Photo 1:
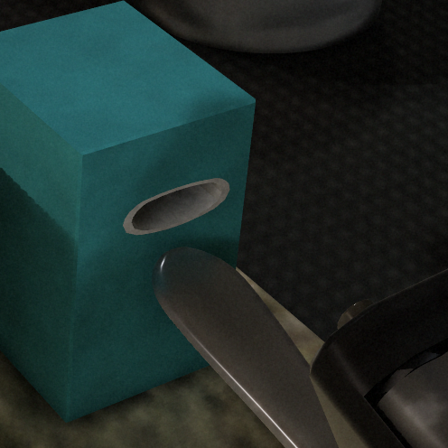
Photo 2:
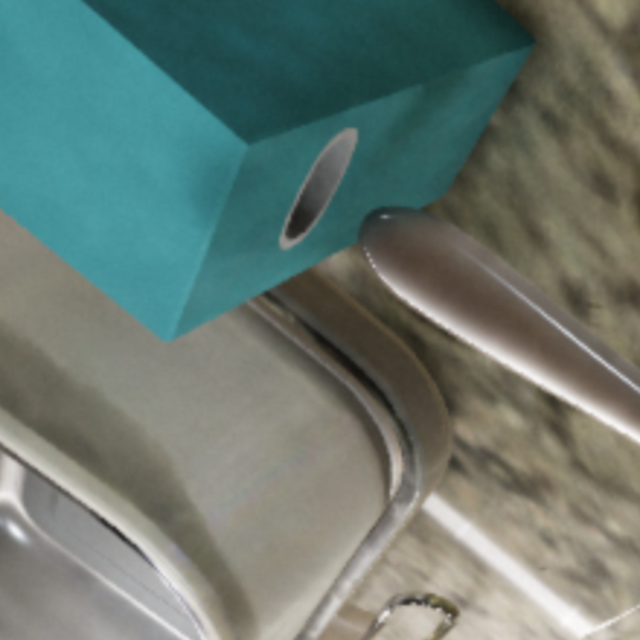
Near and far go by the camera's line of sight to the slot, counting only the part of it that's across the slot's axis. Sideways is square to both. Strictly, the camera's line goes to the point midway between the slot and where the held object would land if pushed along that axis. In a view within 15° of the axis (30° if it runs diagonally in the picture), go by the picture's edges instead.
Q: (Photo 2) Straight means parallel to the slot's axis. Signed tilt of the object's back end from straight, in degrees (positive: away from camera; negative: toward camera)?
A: +9°

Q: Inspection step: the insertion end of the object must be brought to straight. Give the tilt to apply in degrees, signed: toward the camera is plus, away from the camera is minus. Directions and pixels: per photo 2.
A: -9°

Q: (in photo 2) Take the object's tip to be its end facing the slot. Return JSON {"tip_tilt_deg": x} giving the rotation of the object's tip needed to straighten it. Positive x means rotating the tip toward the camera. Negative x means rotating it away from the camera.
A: {"tip_tilt_deg": -9}

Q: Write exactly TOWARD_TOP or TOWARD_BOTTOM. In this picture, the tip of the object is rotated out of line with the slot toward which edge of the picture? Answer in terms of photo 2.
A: TOWARD_BOTTOM

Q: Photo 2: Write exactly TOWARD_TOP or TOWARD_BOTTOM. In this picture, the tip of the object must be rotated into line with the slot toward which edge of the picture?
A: TOWARD_TOP

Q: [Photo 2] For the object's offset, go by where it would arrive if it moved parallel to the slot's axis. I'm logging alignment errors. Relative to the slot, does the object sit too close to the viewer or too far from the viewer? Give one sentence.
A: It sits too far from the viewer.
